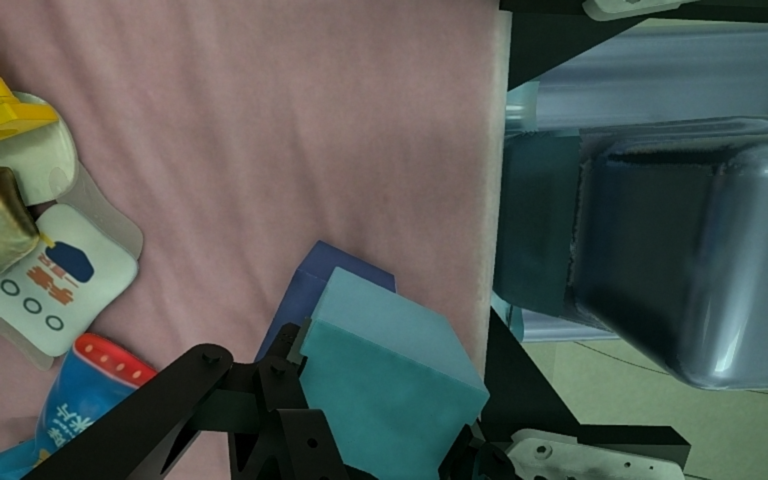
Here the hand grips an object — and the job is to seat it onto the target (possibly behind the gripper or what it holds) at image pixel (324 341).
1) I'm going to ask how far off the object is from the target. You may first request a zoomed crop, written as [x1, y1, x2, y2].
[170, 110, 540, 480]
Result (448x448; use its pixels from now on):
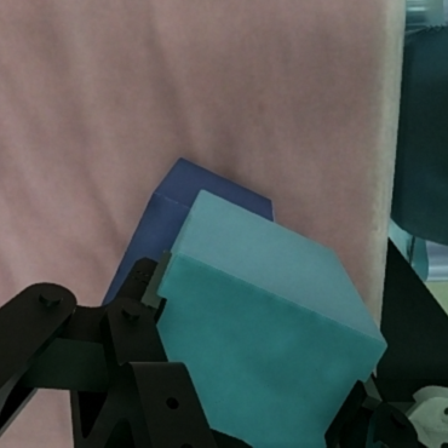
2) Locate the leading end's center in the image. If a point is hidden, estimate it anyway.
(236, 282)
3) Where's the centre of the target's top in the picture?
(187, 280)
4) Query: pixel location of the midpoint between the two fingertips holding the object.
(247, 312)
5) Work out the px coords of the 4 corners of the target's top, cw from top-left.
(152, 190), (279, 248), (217, 359), (97, 310)
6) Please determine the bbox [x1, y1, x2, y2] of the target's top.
[97, 190, 279, 359]
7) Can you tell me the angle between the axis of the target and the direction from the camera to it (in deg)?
33°
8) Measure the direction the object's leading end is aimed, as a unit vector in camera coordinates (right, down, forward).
[-0.05, -0.18, 0.98]
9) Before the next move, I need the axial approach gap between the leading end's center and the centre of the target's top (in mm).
6.3 mm
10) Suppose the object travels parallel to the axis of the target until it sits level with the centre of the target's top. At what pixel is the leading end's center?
(237, 275)
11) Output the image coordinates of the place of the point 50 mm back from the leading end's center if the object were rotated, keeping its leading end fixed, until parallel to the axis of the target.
(230, 360)
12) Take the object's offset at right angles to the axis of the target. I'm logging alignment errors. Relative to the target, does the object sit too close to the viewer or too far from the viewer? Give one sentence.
It sits too close to the viewer.
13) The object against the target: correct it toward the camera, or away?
away
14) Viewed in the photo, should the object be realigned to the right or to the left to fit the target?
Left
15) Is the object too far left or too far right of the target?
right
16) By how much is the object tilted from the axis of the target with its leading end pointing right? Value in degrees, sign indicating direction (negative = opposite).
-1
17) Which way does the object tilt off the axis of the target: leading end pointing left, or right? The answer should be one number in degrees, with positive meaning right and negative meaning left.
-1
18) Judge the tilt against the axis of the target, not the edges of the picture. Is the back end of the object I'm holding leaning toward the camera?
Yes.
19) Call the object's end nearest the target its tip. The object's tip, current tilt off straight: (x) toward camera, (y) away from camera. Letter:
y
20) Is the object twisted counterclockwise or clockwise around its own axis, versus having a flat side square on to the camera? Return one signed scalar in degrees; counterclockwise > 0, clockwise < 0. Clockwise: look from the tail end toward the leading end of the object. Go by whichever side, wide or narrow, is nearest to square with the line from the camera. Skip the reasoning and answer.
-25
